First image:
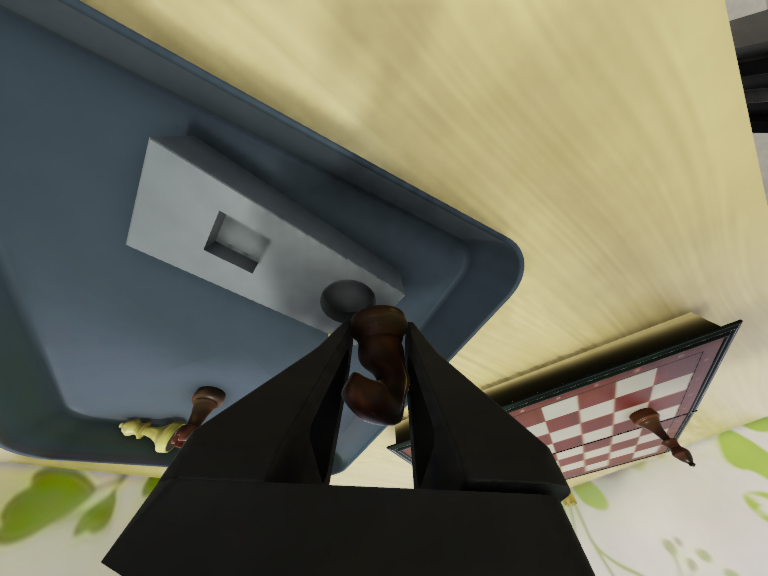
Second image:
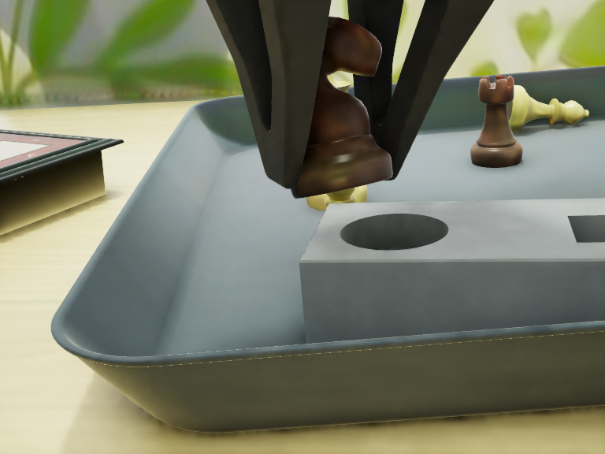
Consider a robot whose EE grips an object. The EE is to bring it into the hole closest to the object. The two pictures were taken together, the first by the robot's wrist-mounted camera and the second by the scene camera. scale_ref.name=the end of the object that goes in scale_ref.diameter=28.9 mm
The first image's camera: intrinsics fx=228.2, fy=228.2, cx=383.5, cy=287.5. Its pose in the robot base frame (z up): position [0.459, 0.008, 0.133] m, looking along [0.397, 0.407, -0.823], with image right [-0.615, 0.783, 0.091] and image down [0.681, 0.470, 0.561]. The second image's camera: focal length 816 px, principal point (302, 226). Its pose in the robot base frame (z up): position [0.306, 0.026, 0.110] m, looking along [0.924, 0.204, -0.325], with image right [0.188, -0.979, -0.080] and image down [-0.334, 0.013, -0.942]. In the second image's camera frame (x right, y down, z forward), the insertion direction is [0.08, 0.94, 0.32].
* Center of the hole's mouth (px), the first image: (348, 302)
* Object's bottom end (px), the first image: (378, 320)
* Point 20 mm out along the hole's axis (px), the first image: (346, 327)
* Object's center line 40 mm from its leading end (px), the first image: (386, 405)
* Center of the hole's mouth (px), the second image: (393, 230)
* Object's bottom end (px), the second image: (343, 188)
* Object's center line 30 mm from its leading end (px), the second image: (320, 79)
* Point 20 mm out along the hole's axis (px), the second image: (390, 163)
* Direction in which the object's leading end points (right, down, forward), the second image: [0.21, 0.97, 0.08]
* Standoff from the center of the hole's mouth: 16.2 mm
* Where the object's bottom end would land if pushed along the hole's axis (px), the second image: (347, 243)
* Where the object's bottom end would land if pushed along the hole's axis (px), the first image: (376, 300)

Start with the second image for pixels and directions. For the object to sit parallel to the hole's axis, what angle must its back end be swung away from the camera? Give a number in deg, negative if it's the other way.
-14

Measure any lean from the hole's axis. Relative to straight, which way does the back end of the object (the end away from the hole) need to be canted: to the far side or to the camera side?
Camera side

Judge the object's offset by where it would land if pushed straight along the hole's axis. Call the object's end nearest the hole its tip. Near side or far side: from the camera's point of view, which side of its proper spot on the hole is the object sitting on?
Near side

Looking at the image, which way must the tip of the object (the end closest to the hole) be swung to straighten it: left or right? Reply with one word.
left

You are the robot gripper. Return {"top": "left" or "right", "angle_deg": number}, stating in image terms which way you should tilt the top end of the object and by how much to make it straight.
{"top": "right", "angle_deg": 9}
